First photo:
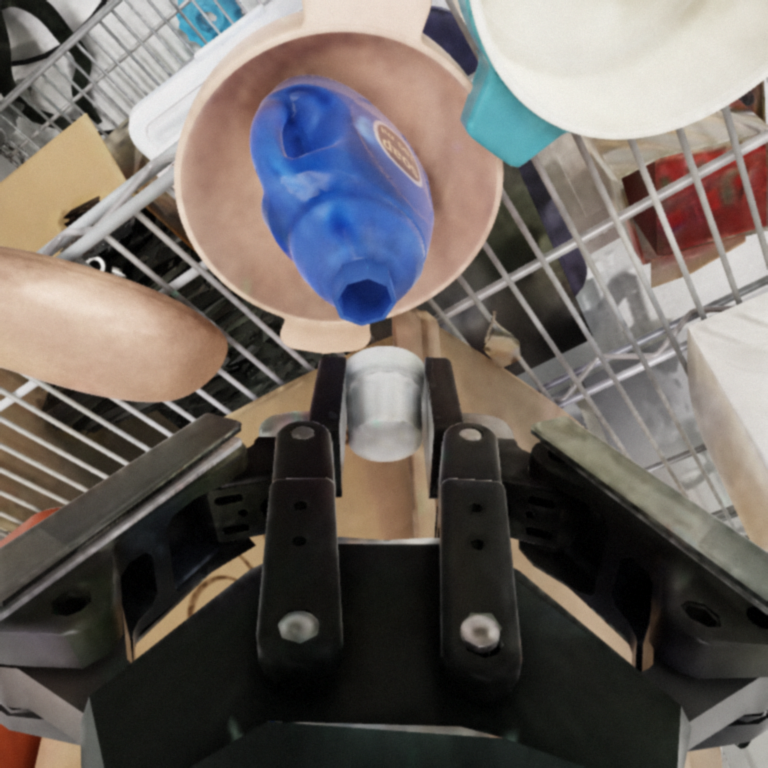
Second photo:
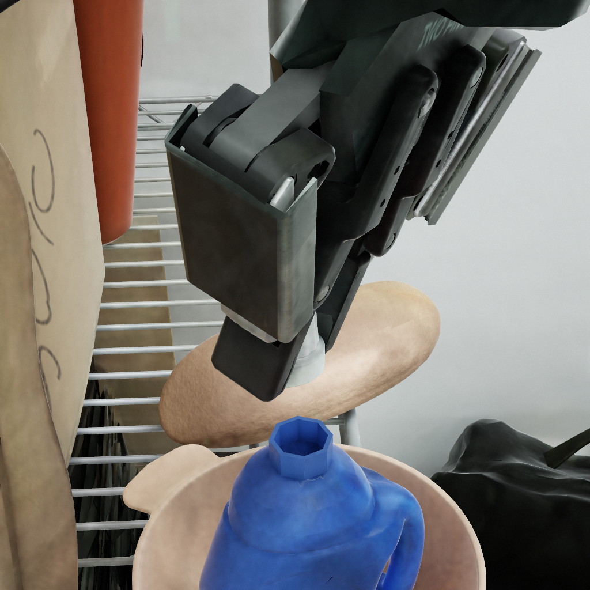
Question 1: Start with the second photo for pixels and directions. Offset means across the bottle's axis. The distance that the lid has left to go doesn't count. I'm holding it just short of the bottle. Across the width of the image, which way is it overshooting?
To the left.
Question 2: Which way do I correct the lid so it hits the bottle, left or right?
right
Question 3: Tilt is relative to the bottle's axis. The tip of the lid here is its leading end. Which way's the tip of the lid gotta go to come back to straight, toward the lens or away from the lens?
Away
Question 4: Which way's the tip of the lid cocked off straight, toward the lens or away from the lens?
Toward
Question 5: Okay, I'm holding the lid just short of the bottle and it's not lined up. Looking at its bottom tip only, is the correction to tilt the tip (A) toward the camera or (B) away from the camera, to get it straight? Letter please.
B
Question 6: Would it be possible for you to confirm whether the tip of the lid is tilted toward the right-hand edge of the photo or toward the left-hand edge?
It is tilted toward the right-hand edge.
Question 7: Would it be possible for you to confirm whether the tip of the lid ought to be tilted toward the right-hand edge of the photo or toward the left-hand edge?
It ought to be tilted toward the left-hand edge.
